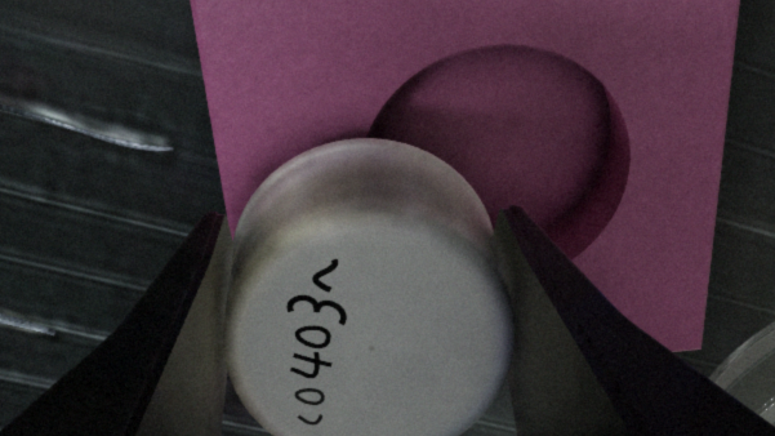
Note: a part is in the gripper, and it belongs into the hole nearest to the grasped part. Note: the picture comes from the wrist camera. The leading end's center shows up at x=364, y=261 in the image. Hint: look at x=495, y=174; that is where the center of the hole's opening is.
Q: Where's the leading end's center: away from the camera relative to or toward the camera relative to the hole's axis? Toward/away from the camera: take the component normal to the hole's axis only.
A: Away
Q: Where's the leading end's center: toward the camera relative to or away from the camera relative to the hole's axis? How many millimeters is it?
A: Away, 6.5 mm
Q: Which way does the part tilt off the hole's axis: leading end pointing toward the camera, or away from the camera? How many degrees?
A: Away, 6°
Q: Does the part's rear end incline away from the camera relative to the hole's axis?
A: No
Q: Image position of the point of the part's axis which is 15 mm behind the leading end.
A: x=368, y=309
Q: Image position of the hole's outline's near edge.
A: x=474, y=47
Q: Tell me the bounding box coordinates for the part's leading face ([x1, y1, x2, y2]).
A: [231, 137, 495, 374]
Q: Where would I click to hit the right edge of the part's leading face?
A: x=493, y=234
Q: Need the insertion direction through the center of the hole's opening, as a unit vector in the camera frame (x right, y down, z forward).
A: [-0.09, -0.49, 0.87]
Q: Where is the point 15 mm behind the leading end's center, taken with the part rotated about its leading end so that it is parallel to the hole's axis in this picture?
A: x=370, y=319
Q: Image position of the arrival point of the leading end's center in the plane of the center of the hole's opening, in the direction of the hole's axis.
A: x=362, y=239
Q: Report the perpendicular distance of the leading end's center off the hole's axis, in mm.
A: 23.6 mm
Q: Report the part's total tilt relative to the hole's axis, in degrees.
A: 6°
